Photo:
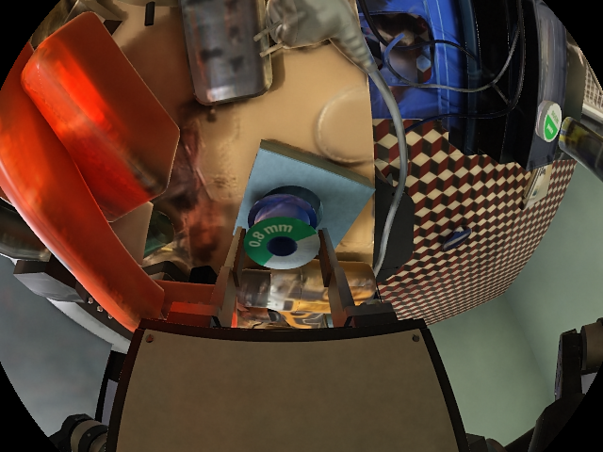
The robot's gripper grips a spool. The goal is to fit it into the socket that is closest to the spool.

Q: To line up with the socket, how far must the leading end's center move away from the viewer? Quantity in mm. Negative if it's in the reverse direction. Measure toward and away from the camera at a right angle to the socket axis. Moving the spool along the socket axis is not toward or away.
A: 3.3

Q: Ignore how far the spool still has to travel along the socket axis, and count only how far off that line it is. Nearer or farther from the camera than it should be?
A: nearer

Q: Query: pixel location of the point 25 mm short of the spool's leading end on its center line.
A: (281, 244)

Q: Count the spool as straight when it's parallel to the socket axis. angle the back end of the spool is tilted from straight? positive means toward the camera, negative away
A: -3°

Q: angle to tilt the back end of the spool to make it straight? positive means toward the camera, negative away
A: +3°

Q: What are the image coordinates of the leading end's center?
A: (282, 221)

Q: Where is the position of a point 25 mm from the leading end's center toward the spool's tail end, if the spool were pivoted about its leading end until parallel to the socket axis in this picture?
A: (283, 243)

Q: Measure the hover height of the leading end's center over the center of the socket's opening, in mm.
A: 13.4 mm

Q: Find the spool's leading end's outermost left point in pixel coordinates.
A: (248, 222)

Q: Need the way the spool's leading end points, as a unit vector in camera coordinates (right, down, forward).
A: [-0.05, -0.69, 0.72]

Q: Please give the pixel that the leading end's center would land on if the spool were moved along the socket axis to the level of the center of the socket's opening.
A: (281, 211)

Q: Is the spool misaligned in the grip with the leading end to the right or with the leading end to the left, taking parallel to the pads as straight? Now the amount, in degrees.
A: 0 deg

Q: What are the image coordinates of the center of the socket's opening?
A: (290, 214)
